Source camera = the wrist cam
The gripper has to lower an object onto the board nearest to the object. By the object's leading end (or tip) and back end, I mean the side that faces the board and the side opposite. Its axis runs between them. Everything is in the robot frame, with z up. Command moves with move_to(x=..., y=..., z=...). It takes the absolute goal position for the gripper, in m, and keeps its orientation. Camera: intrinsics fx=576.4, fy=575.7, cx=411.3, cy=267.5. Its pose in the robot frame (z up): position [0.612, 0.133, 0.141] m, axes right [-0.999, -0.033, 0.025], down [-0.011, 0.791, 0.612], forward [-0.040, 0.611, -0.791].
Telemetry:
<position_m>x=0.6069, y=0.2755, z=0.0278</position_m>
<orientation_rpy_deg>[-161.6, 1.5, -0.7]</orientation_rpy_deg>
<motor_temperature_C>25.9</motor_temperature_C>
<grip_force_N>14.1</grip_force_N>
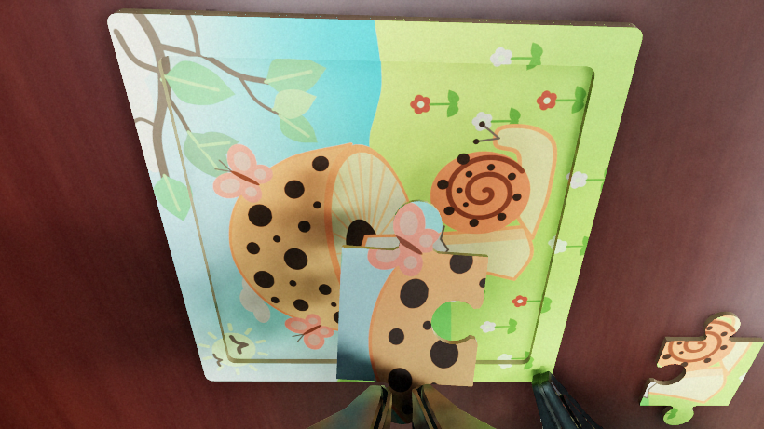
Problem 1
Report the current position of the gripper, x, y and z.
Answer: x=0.6069, y=0.2755, z=0.0278
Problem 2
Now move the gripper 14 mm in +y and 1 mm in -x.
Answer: move_to(x=0.6059, y=0.2895, z=0.0278)
